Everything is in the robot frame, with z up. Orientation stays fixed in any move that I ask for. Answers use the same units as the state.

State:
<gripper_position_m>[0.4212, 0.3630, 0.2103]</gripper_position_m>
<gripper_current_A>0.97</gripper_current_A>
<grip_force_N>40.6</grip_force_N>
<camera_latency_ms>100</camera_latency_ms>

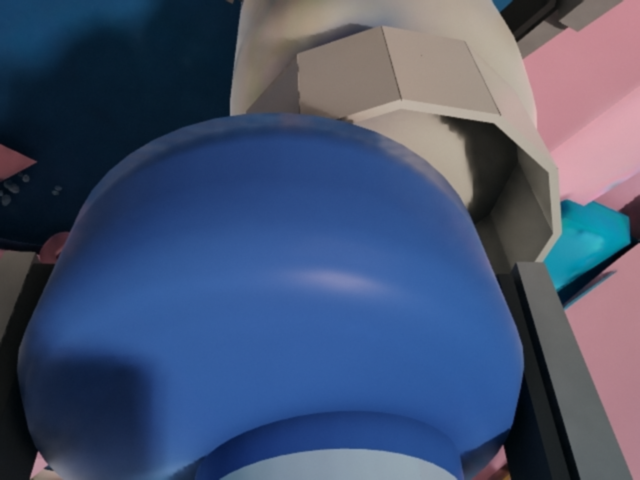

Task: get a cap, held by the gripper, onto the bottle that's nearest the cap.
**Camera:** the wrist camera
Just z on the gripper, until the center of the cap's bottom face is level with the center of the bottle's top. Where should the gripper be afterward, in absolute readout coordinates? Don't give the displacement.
[0.4212, 0.3630, 0.2013]

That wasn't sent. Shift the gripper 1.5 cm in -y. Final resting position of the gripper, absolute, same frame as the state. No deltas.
[0.4212, 0.3480, 0.2103]
